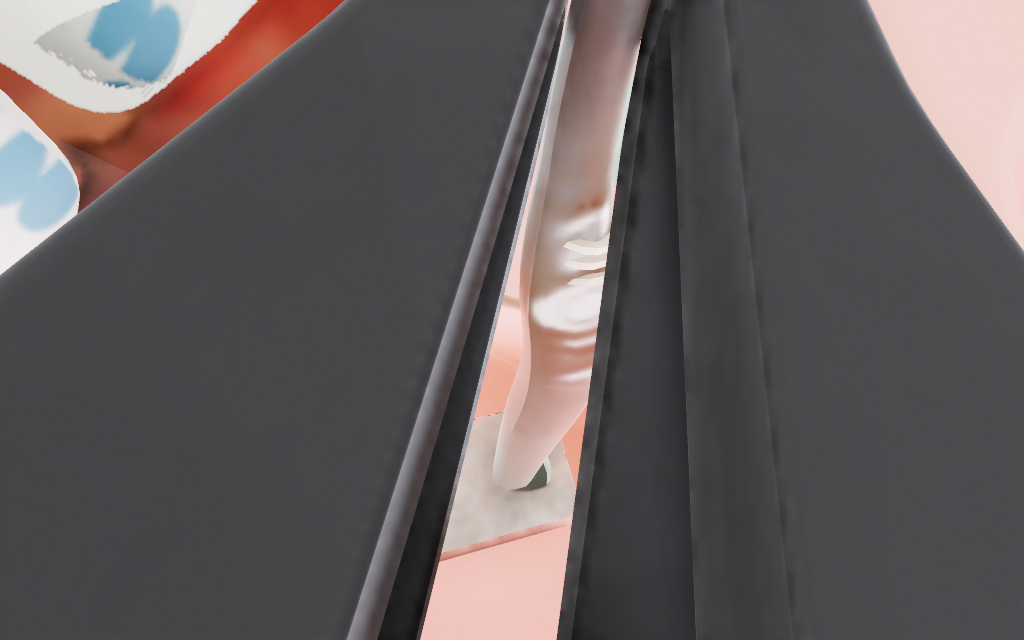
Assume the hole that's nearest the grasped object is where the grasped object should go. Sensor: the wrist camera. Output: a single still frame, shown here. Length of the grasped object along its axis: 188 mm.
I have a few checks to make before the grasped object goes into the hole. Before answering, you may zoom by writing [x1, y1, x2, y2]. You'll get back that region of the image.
[450, 430, 570, 550]
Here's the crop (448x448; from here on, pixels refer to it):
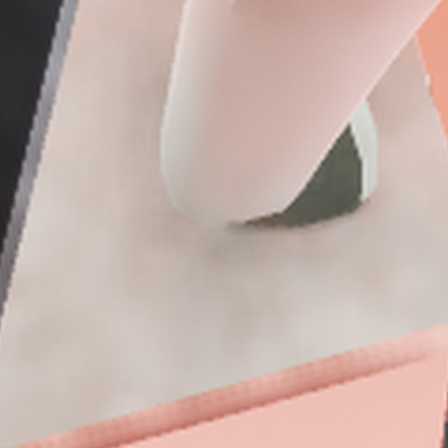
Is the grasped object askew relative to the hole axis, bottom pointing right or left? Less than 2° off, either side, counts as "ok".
ok
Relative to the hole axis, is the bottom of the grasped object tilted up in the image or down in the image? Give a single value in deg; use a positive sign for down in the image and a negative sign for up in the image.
3.9
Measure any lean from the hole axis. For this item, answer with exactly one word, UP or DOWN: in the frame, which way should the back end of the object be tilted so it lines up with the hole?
DOWN
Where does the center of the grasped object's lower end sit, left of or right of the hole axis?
left
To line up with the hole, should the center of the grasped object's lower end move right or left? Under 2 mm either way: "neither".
right
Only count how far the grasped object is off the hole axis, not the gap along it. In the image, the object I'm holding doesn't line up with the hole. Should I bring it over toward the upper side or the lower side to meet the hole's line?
upper
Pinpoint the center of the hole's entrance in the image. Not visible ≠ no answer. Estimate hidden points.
(284, 147)
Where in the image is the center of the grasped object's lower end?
(232, 159)
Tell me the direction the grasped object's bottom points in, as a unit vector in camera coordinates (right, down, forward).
[-0.07, 0.36, 0.93]
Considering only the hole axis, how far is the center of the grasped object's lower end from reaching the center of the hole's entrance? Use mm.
Hard to tell when looking along the axis: probably 0 to 13 mm. A side view would settle it.
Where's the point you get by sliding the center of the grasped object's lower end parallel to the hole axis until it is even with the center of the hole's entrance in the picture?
(228, 172)
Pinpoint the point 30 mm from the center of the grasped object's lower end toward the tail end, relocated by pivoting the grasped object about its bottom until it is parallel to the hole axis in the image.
(257, 73)
